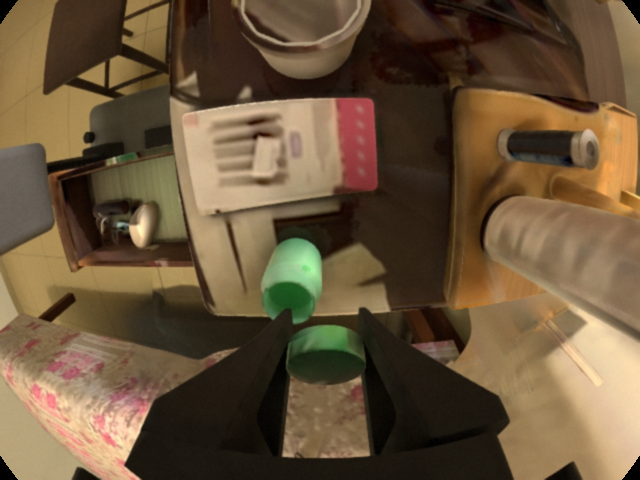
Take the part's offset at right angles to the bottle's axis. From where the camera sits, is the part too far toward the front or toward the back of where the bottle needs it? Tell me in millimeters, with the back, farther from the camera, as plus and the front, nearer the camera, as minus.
+5.1 mm

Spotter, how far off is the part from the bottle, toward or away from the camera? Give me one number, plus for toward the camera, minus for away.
-5.1 mm

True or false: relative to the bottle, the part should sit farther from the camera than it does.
False

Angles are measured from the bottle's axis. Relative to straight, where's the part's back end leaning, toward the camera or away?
It's leaning away from the camera.

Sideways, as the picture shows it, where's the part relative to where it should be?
Too far right

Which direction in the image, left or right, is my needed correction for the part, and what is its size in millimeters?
Left, 16.8 mm
